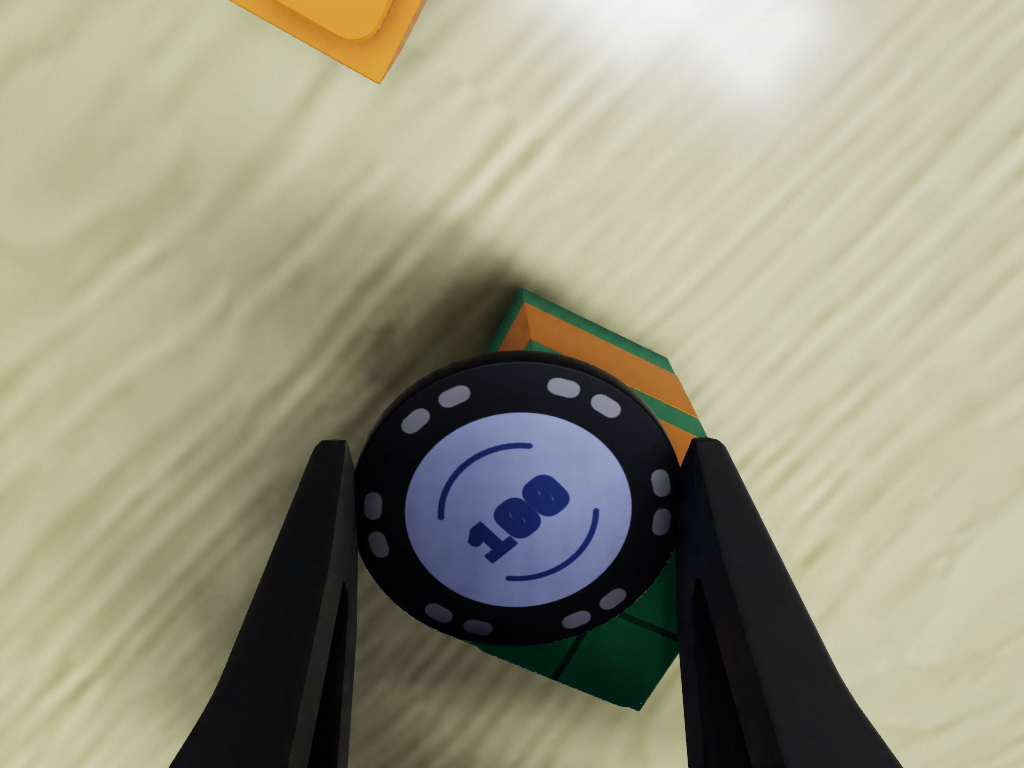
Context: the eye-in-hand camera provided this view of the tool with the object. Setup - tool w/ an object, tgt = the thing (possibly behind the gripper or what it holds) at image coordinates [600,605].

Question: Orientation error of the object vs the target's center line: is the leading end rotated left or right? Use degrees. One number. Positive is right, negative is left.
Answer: 1

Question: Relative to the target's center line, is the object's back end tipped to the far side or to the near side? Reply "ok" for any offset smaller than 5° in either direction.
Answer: ok

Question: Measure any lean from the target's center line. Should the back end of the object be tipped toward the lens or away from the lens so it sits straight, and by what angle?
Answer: Toward the lens, 3°

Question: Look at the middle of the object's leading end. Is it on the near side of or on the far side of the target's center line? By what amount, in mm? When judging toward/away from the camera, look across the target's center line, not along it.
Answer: Near side, 18.0 mm

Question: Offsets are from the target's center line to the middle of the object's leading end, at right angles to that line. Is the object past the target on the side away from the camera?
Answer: No
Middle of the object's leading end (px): [516, 499]
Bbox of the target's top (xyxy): [462, 483, 741, 716]
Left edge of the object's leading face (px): [356, 523]
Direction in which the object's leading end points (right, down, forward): [-0.04, -0.42, 0.91]
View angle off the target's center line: 35°
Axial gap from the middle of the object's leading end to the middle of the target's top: 1.4 mm
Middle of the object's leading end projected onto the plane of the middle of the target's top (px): [516, 494]
